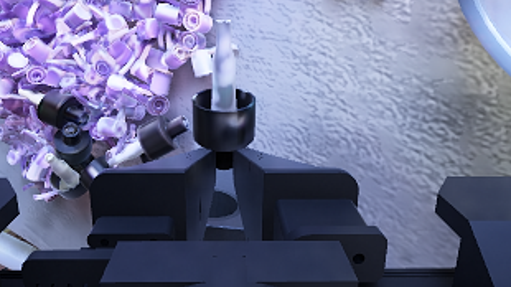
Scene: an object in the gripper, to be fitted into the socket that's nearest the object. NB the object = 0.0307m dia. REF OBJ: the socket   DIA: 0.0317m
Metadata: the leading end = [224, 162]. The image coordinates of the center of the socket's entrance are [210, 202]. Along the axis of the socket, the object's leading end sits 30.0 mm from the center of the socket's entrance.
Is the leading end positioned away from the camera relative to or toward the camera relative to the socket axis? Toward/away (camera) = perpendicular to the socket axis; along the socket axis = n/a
toward

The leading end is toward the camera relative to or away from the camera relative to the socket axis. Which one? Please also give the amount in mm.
toward, 16.2 mm

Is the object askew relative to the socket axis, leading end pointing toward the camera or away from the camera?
away

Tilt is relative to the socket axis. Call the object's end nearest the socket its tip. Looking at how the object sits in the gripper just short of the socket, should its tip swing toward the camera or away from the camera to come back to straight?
Its tip should swing 14° toward the camera.

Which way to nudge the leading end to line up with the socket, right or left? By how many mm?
left, 4.9 mm

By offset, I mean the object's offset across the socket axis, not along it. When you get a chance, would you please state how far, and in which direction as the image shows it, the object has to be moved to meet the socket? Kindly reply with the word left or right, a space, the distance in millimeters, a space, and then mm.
left 4.9 mm

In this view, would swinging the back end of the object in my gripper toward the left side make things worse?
Yes

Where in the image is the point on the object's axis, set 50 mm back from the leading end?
[223, 68]

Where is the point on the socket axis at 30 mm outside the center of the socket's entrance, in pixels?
[216, 150]

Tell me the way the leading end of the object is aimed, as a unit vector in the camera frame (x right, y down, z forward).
[0.00, 0.96, 0.29]

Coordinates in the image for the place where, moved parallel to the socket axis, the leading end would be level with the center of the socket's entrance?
[217, 218]
